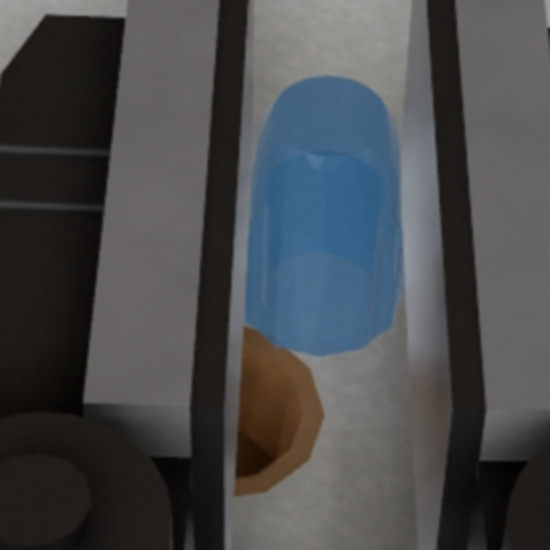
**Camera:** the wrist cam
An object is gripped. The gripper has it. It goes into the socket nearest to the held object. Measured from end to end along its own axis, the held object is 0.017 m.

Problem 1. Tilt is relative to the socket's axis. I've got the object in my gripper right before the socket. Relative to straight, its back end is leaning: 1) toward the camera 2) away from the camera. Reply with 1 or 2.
2
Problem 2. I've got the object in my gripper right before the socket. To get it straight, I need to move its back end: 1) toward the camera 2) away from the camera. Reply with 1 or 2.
1
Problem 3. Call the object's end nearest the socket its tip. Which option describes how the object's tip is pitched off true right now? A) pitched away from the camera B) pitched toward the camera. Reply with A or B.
B
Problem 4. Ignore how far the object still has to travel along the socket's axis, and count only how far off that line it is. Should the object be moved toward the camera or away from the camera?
toward the camera
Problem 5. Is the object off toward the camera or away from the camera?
away from the camera
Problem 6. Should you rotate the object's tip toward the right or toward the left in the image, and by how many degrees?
Toward the left, 4.8°
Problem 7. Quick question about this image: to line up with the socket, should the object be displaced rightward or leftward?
It should be displaced leftward.
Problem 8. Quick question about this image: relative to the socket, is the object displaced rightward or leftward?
It's displaced rightward.
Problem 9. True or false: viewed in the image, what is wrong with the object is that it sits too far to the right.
True
